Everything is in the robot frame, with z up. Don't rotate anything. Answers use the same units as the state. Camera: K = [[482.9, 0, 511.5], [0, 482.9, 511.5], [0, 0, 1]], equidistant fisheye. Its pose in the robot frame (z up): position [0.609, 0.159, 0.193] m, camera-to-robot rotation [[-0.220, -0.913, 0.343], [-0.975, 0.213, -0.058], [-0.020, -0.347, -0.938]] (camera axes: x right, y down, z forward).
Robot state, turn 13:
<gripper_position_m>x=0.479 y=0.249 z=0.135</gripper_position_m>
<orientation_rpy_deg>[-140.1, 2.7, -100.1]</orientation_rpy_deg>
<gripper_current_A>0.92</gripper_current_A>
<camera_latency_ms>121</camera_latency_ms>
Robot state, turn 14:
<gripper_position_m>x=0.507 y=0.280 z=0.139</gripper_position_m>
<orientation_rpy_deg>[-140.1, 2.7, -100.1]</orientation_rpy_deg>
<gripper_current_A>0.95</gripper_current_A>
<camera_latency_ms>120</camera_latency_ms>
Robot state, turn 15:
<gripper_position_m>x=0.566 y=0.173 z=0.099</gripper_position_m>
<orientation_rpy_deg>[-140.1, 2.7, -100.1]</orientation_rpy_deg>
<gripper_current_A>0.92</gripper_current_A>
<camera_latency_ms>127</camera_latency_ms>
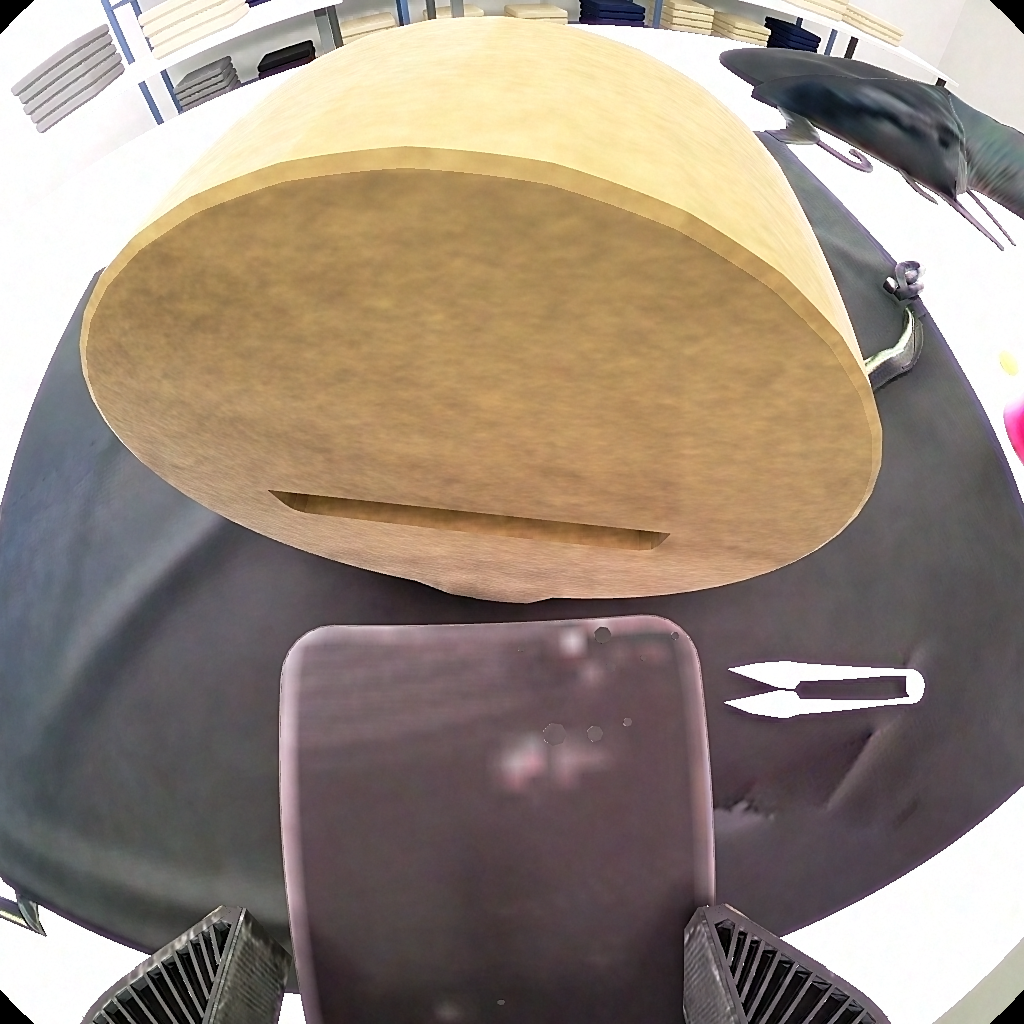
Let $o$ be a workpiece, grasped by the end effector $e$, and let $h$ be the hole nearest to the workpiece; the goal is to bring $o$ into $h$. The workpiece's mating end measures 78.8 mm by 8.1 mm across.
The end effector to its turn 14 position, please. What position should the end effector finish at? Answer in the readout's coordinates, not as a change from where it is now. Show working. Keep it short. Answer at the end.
Now at x=0.566 y=0.173 z=0.099
Move by x=-0.059 y=0.107 z=0.040
x: 0.566 - 0.059 = 0.507
y: 0.173 + 0.107 = 0.280
z: 0.099 + 0.040 = 0.139
Answer: x=0.507 y=0.280 z=0.139

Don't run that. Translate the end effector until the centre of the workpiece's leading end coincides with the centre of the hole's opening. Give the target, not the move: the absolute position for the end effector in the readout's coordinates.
x=0.589 y=0.174 z=0.097
